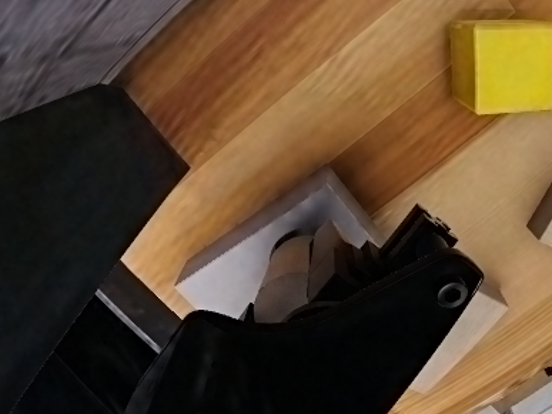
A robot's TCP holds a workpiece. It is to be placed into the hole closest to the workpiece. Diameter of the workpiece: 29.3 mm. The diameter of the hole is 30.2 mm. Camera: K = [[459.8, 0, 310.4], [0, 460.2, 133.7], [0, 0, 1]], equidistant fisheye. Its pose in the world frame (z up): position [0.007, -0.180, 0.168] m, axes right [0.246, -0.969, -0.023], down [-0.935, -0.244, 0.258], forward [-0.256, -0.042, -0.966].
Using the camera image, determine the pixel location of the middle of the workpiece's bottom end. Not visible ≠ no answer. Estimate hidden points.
(309, 272)
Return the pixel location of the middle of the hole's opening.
(310, 263)
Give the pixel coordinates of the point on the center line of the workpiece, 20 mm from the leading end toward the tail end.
(304, 299)
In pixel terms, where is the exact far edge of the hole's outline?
(308, 296)
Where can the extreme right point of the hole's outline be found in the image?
(351, 265)
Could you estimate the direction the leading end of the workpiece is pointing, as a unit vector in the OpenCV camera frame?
[0.07, -0.14, 0.99]
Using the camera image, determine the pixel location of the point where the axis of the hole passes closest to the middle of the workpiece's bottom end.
(309, 271)
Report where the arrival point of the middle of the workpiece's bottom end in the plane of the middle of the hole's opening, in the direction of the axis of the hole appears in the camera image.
(309, 264)
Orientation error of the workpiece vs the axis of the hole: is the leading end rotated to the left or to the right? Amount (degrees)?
right, 3.2°
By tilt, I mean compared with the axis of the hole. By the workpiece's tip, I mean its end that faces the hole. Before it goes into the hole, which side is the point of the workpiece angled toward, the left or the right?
It's angled toward the right.
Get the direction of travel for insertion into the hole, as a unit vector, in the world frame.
[0.00, 0.00, -1.00]
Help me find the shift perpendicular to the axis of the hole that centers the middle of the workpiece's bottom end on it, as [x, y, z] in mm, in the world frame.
[0.4, 0.0, 0.0]
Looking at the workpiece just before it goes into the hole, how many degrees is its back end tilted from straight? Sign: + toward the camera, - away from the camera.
+6.5°
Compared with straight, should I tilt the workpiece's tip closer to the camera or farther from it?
Closer to the camera.
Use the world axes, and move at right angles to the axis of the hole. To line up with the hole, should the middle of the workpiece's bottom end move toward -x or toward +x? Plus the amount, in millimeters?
0 mm
